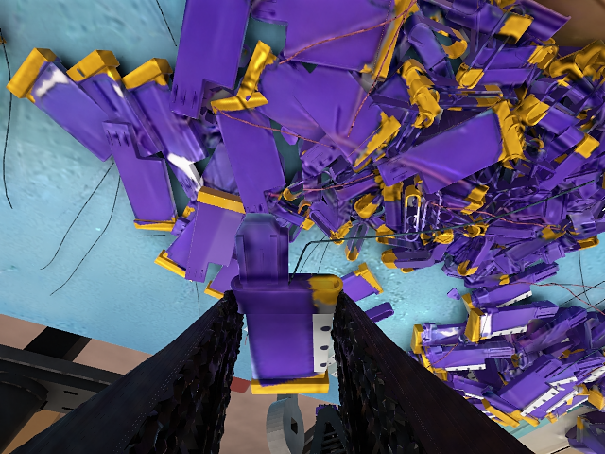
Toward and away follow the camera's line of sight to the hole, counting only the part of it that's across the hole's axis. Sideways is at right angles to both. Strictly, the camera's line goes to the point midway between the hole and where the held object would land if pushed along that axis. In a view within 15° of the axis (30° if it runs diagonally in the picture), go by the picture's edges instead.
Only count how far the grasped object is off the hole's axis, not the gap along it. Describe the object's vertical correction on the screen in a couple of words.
Move it down

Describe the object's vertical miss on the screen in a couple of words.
Too far up

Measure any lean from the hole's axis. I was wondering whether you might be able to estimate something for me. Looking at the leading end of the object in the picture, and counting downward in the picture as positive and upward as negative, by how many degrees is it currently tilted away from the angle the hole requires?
-13°
